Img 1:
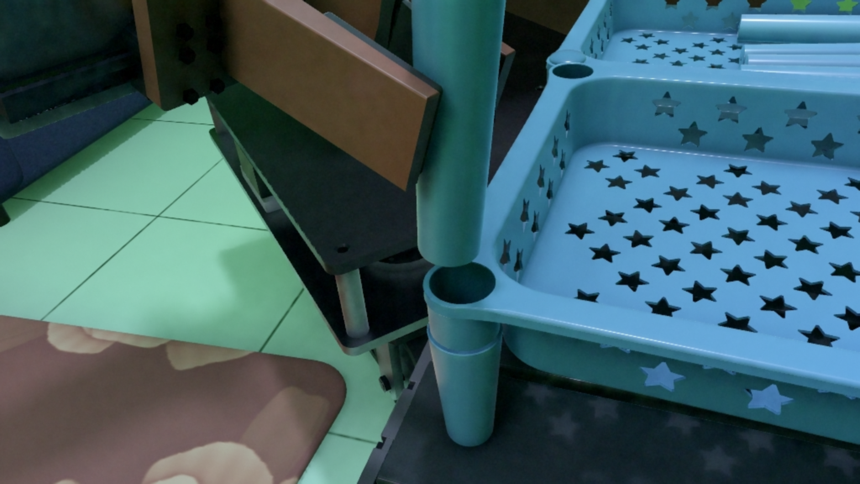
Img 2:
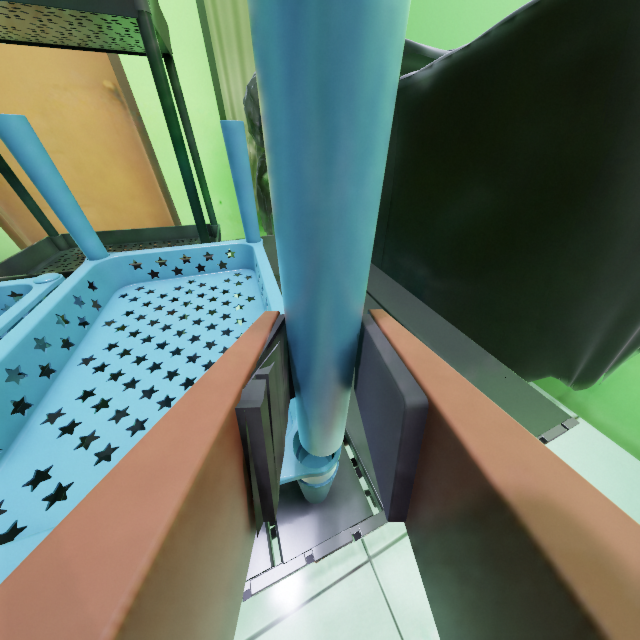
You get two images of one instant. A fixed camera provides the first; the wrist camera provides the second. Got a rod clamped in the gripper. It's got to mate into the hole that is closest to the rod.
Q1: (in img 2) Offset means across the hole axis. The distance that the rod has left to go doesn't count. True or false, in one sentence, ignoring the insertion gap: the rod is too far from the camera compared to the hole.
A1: False, it is not too far from the camera.
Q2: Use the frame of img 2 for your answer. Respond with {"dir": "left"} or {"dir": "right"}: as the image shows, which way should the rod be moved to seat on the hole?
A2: {"dir": "left"}
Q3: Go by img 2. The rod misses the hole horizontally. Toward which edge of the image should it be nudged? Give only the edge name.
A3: left
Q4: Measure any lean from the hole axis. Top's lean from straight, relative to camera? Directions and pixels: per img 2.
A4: 6° away from the camera.
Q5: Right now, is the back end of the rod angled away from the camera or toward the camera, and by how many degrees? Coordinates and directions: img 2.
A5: Away from the camera, 6 degrees
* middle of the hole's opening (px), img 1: (462, 281)
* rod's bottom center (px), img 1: (449, 248)
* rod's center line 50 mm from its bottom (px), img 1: (455, 82)
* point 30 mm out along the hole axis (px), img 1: (457, 194)
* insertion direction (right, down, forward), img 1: [0.07, 0.80, 0.59]
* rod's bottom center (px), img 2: (321, 434)
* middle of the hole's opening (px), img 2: (315, 442)
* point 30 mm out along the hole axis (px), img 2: (314, 407)
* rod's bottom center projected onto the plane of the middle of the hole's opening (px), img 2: (320, 447)
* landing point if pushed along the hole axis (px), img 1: (451, 283)
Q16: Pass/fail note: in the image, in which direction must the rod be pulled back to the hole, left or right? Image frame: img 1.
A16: Right
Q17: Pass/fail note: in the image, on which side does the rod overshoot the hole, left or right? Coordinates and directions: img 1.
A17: Left
